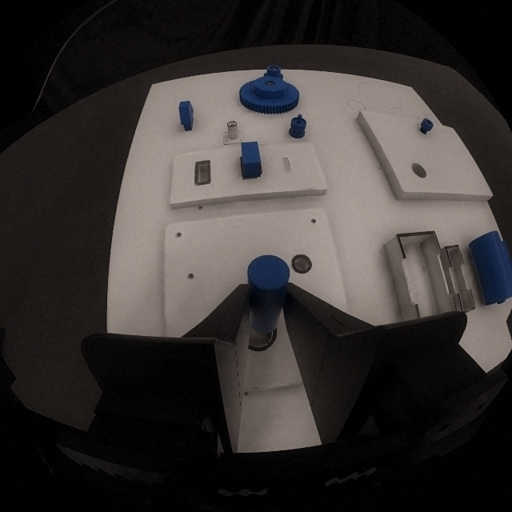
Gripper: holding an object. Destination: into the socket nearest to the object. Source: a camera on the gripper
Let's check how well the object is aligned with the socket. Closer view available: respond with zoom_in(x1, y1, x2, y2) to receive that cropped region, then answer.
zoom_in(200, 270, 320, 390)
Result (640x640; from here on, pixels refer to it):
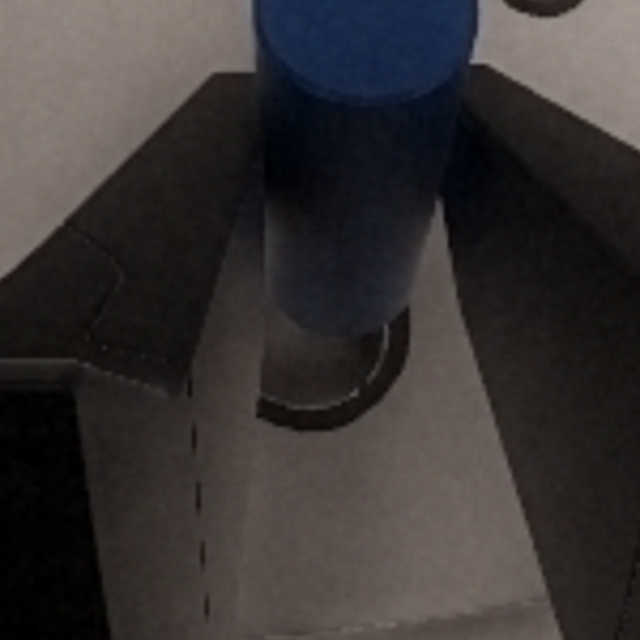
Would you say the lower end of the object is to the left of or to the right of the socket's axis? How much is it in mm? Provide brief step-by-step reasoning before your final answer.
Lower end at x=340, y=266, socket at x=309, y=330
Gap along the axis ≈ 5.2 mm
Pushed straight in, it lands at x=339, y=270
Its miss has a component of 30.3 px to the right
Scale that way ≈ 9.31 px/mm
Offset = 30.3 / 9.31 = 3.3 mm
So: right, 3.3 mm
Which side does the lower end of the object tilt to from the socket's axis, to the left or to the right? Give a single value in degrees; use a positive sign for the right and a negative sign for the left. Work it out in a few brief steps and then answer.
Lower end at x=340, y=266
30 mm back along its center line: x=353, y=132
If it were straight, that would be at x=353, y=235
The difference has a component of 1.1 px to the right
At about 12.15 px/mm, that's 1.1 / 12.15 = 0.1 mm
Its top leans asin(0.1 / 30) = 0° that way
So: 0
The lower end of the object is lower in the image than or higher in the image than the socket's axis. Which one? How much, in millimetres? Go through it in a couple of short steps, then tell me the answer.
Lower end at x=340, y=266, socket at x=309, y=330
Gap along the axis ≈ 5.2 mm
Pushed straight in, it lands at x=339, y=270
Its miss has a component of 60.2 px toward the top of the picture
Scale that way ≈ 9.17 px/mm
Offset = 60.2 / 9.17 = 6.6 mm
So: higher, 6.6 mm
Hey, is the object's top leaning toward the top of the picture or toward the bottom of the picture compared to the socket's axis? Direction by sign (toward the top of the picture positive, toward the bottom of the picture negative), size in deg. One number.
17
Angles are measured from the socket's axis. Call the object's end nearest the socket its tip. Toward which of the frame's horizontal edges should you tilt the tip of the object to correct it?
Toward the top edge
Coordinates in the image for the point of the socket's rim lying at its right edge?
x=389, y=329
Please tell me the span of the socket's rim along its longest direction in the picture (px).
161 px
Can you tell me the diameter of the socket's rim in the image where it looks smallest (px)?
155 px
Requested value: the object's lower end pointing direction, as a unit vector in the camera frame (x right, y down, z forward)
[-0.01, 0.60, 0.80]
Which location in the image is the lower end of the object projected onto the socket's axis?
x=309, y=328
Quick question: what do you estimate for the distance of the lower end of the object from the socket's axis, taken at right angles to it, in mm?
7.3 mm
